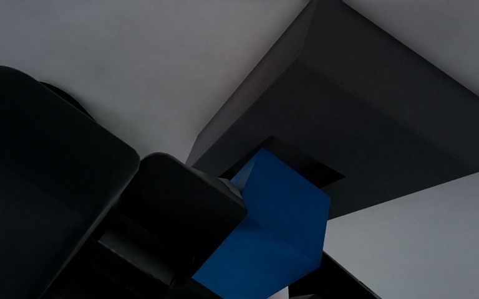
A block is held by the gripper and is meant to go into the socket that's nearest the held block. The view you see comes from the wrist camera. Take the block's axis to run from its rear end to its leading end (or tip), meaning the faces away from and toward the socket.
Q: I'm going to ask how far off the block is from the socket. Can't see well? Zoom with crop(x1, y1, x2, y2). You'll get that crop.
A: crop(130, 19, 410, 299)
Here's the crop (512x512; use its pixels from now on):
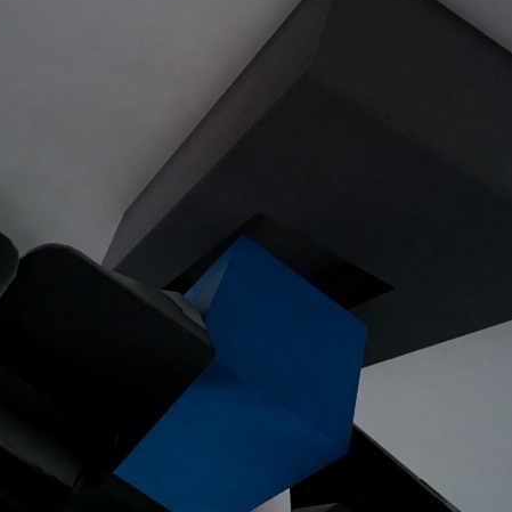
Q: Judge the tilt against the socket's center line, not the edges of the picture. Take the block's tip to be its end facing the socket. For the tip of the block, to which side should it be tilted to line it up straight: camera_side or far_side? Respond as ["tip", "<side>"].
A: ["tip", "camera_side"]
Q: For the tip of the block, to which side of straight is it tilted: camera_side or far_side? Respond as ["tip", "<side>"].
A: ["tip", "far_side"]
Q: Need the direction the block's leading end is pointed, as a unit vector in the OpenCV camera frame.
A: [0.29, -0.56, 0.78]
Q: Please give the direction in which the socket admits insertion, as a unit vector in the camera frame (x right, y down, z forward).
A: [0.30, -0.81, 0.50]
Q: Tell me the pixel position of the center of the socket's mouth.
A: (249, 298)
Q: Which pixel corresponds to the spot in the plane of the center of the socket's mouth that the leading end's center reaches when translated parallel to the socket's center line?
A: (238, 297)
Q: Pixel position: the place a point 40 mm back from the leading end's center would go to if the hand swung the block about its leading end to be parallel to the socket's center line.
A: (174, 498)
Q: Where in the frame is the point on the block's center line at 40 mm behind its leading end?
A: (173, 473)
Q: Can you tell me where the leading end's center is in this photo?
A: (219, 357)
